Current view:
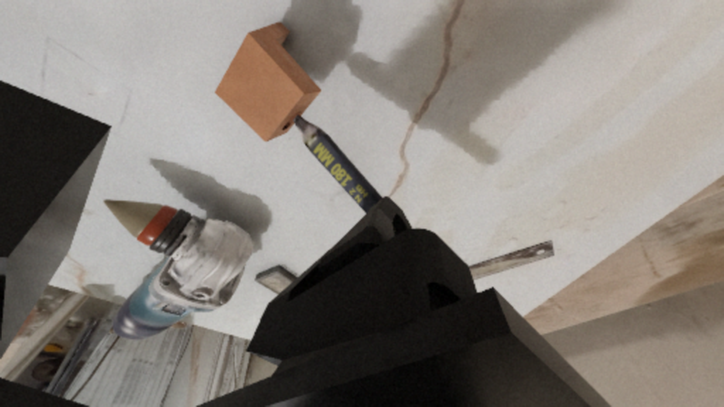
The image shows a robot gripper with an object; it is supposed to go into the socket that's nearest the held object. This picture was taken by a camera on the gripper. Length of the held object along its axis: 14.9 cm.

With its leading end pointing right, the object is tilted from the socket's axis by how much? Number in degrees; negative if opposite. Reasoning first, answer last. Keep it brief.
Leading end at [295, 117]
50 mm back along its center line: [357, 187]
If it were straight, that would be at [359, 184]
The difference has a component of 3.4 px left
At about 1.75 px/mm, that's 3.4 / 1.75 = 1.9 mm
Its rear end leans asin(1.9 / 50) = 2° that way, so its leading end points right
Final answer: 2
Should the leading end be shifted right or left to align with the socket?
Left
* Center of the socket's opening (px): [291, 121]
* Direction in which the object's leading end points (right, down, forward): [-0.66, -0.74, -0.15]
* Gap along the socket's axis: 0.9 mm
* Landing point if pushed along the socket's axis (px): [294, 116]
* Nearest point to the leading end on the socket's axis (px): [292, 122]
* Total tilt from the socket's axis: 5°
